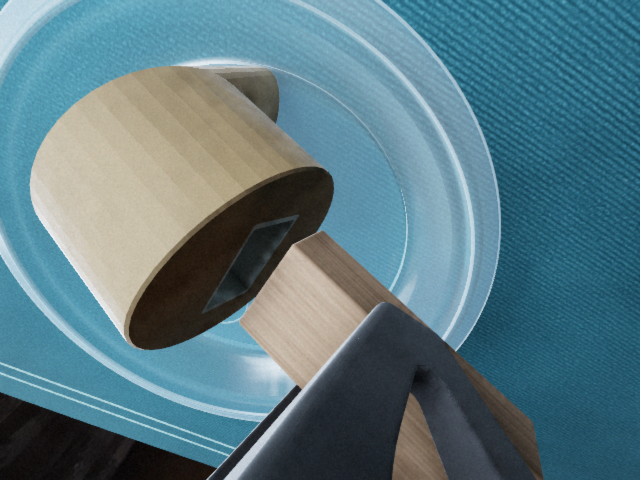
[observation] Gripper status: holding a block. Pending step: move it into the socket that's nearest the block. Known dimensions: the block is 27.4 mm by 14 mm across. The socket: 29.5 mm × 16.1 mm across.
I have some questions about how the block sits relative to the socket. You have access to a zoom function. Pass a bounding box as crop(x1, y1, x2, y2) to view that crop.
crop(100, 90, 490, 480)
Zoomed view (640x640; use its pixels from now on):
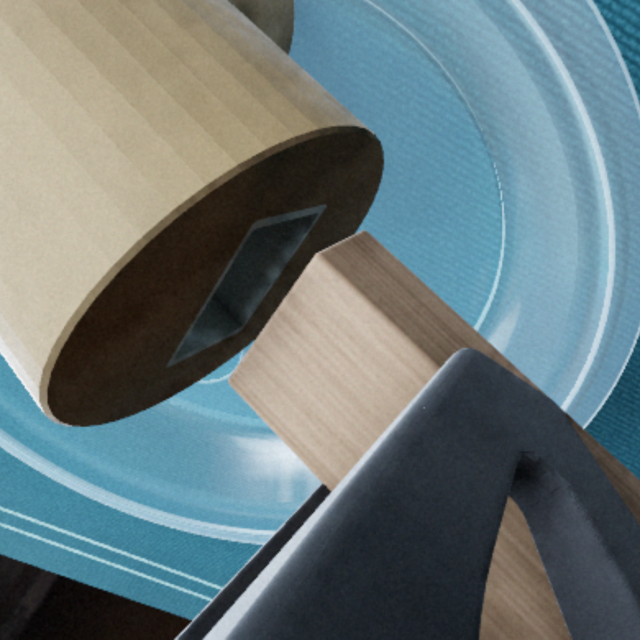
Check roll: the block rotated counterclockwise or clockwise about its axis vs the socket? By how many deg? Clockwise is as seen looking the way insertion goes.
Counterclockwise, 1 degree
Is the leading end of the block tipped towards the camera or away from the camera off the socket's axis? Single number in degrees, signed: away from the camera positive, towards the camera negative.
-3
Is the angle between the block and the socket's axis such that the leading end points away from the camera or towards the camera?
Towards
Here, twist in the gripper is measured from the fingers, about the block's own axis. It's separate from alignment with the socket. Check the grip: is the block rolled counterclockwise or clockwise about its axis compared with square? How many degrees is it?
Clockwise, 1 degree
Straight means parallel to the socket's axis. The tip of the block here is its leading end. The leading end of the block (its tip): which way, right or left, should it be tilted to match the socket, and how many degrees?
Right, 3°
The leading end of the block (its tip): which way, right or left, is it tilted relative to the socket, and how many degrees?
Left, 3°
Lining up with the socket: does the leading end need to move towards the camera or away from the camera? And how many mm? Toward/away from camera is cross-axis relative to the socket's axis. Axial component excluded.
Away, 6.8 mm
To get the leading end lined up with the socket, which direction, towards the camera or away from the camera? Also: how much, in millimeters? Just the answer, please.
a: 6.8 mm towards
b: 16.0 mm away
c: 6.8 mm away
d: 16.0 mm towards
c
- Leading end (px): [294, 305]
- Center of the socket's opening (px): [246, 286]
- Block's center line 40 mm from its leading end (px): [507, 515]
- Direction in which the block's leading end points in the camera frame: [-0.72, -0.67, 0.18]
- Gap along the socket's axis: 9.3 mm
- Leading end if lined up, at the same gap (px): [284, 328]
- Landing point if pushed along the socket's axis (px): [253, 260]
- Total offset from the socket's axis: 7.6 mm
